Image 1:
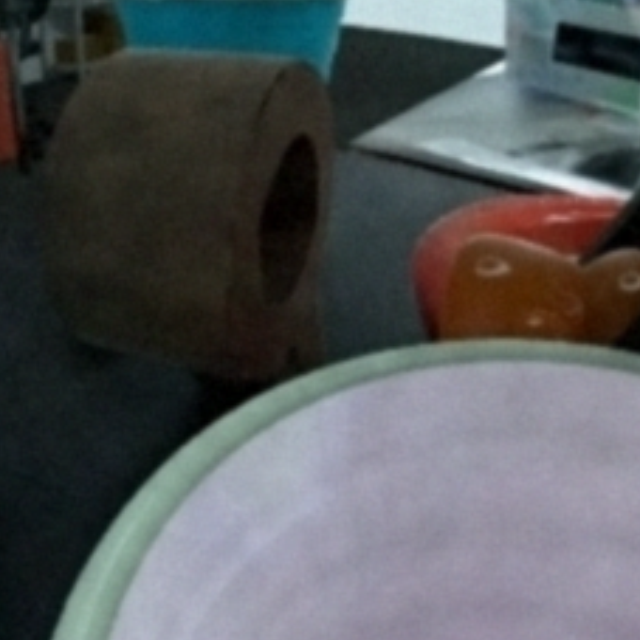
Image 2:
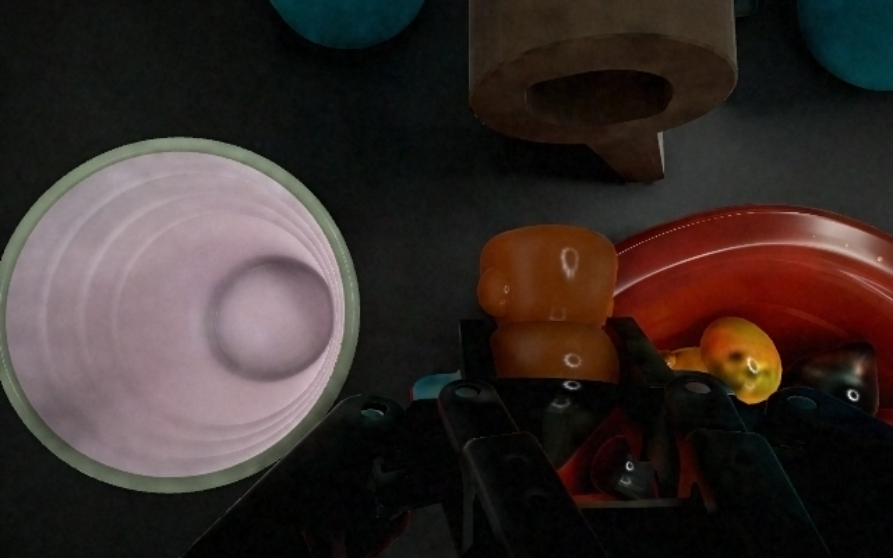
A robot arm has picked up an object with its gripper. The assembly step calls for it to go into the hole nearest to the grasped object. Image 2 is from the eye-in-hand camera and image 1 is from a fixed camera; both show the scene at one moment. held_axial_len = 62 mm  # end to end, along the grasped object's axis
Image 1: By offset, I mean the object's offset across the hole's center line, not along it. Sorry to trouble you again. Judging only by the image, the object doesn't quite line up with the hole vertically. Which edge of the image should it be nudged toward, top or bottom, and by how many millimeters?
Top, 15.7 mm
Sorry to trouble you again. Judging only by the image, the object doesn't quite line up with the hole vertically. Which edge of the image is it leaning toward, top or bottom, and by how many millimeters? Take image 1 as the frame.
Bottom, 15.7 mm
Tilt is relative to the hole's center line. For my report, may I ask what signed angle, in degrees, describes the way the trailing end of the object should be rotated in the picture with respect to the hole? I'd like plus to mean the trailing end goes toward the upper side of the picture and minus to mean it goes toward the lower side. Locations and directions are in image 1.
-6.0°
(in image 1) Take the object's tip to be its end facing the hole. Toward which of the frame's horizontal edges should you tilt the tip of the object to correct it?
Toward the top edge
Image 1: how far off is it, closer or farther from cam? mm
closer, 5.7 mm
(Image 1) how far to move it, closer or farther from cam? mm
farther, 5.7 mm
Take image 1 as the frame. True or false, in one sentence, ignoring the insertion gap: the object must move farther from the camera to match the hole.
True, it must move farther from the camera.
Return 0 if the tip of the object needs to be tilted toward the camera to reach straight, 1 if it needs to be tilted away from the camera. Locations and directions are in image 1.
0
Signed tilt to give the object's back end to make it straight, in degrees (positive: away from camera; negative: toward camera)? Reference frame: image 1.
+4.2°
